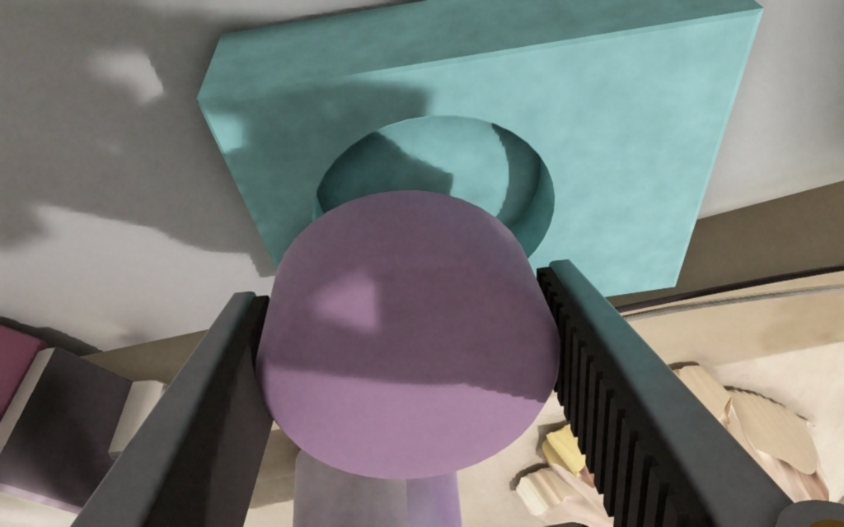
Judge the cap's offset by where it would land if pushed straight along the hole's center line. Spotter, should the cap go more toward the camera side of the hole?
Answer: Yes
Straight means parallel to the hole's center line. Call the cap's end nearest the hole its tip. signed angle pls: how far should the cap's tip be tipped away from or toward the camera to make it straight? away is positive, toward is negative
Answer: -11.6°
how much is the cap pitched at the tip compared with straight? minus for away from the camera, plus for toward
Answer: -11.6°
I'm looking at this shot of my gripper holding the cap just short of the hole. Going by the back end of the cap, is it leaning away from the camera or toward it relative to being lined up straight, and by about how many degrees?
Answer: Toward the camera, 11.6°
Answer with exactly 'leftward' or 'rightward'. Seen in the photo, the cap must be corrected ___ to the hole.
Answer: rightward
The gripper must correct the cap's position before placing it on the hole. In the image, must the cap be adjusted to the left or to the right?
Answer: To the right
